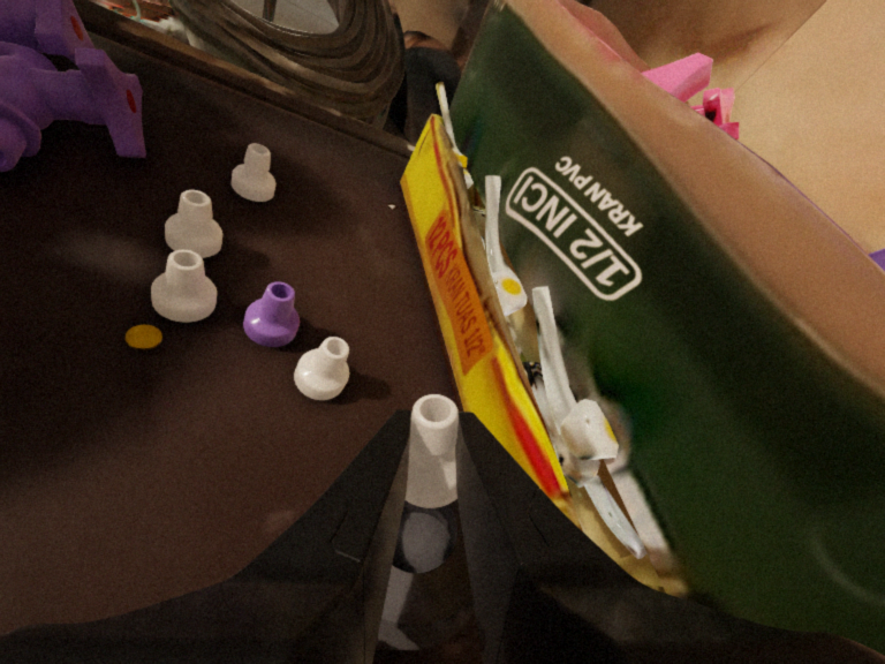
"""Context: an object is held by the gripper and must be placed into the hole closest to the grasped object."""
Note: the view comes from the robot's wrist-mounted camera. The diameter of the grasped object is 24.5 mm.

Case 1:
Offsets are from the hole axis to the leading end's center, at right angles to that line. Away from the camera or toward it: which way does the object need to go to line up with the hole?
toward

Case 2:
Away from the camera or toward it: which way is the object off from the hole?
away

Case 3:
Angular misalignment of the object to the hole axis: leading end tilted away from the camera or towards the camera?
towards

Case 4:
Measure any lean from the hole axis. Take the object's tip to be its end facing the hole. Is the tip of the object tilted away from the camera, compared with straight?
No
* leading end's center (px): x=429, y=470
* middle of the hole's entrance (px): x=417, y=527
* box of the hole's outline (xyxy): [376, 489, 457, 573]
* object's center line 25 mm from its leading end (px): x=434, y=417
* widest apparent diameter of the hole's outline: 84 px
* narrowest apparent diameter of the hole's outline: 80 px
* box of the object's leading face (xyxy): [390, 438, 468, 509]
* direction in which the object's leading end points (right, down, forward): [-0.07, 0.80, 0.60]
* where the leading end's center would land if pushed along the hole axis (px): x=426, y=501
